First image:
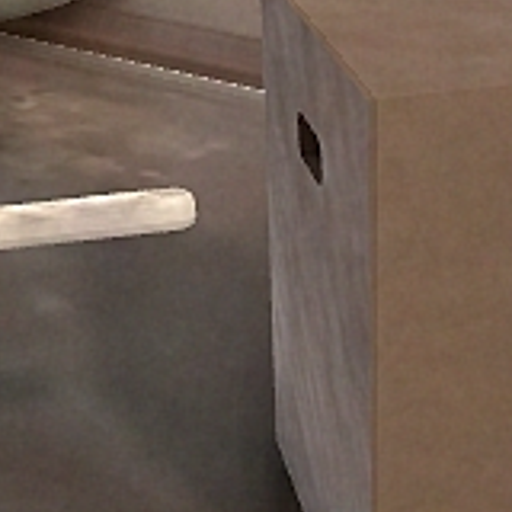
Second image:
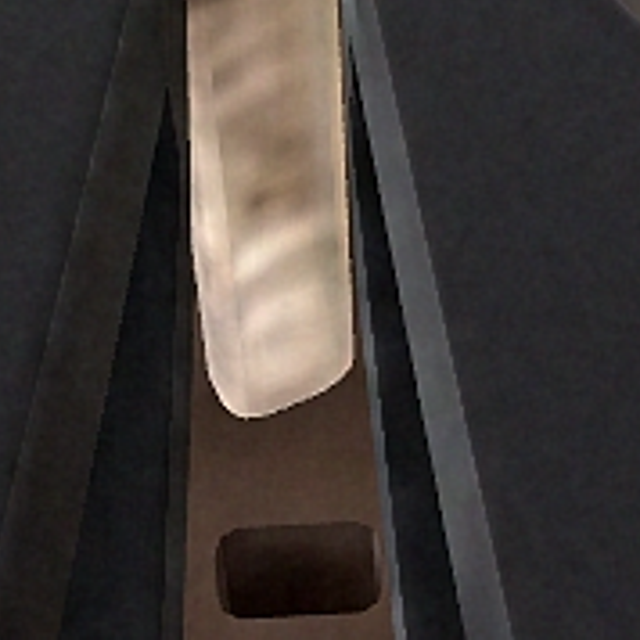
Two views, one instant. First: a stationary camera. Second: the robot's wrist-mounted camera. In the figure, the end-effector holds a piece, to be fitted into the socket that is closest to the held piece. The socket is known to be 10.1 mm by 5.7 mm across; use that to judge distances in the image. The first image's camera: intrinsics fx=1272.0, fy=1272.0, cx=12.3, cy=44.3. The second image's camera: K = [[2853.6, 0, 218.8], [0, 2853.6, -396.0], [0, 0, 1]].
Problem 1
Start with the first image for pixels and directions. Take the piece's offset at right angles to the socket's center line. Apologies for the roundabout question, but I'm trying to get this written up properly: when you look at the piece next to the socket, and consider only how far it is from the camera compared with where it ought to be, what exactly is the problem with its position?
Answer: It's too far from the camera

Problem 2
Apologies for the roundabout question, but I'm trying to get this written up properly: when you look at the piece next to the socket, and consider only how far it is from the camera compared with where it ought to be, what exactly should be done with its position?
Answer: Move it closer to the camera

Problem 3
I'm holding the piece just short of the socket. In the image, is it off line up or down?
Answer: down

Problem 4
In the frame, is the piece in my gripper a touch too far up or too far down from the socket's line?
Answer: down
